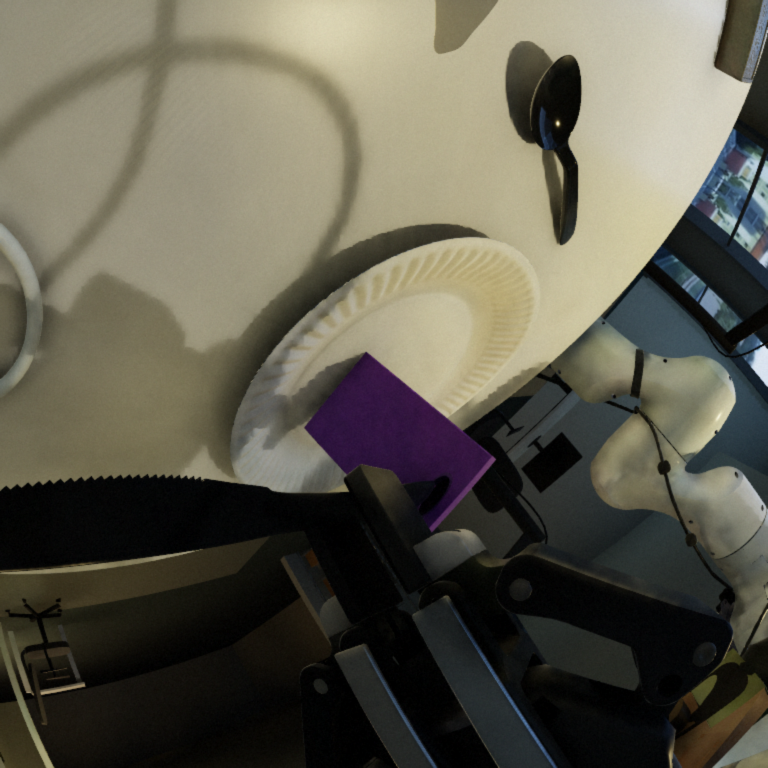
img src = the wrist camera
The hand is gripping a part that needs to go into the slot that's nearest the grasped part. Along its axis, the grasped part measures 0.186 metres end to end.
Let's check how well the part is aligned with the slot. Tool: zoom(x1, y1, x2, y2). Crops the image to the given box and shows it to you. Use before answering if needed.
zoom(390, 450, 490, 550)
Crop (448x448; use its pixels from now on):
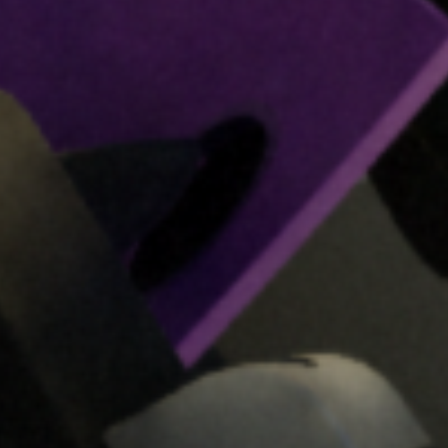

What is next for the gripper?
Swing the part's back end 4° toward the top of the picture, pivoting on its leading end. Shift the part 1.9 mm nearer to the camera. Then guide it straight in.

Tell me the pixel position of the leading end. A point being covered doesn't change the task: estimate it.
x=160, y=207

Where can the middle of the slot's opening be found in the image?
x=179, y=210

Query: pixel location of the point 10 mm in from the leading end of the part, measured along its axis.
x=129, y=213

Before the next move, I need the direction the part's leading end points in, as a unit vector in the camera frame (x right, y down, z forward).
[0.41, 0.21, 0.89]

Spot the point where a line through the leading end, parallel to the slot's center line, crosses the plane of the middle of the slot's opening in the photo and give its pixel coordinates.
x=162, y=207
